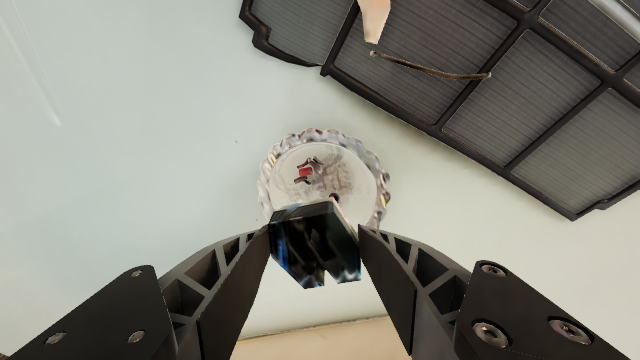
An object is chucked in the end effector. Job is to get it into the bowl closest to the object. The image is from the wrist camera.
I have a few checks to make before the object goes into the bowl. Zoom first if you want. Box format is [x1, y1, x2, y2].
[210, 100, 420, 310]
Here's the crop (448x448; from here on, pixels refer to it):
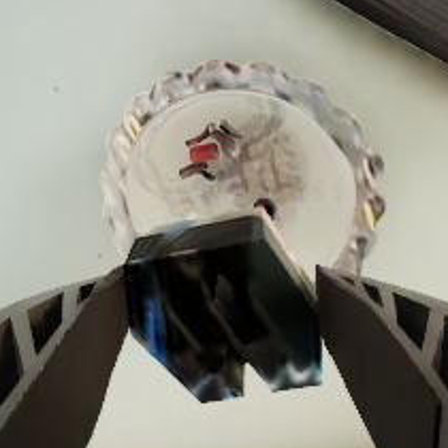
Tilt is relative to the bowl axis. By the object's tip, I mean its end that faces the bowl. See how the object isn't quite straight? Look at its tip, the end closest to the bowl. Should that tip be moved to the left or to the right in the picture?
Right
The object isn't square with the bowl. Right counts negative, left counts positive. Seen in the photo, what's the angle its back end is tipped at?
-10°
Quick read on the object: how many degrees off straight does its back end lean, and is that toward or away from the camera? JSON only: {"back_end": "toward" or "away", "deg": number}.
{"back_end": "toward", "deg": 6}
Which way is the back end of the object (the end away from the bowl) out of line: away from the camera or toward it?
Toward it
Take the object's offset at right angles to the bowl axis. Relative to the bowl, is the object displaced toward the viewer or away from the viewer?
Away from the viewer
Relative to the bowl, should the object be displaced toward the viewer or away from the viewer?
Toward the viewer
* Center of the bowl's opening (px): (236, 212)
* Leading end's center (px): (228, 289)
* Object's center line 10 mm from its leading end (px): (229, 313)
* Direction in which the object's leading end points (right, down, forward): [-0.03, -0.38, 0.92]
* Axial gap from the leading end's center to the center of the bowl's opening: 20 mm
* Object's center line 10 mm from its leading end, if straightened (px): (222, 314)
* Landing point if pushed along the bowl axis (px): (239, 248)
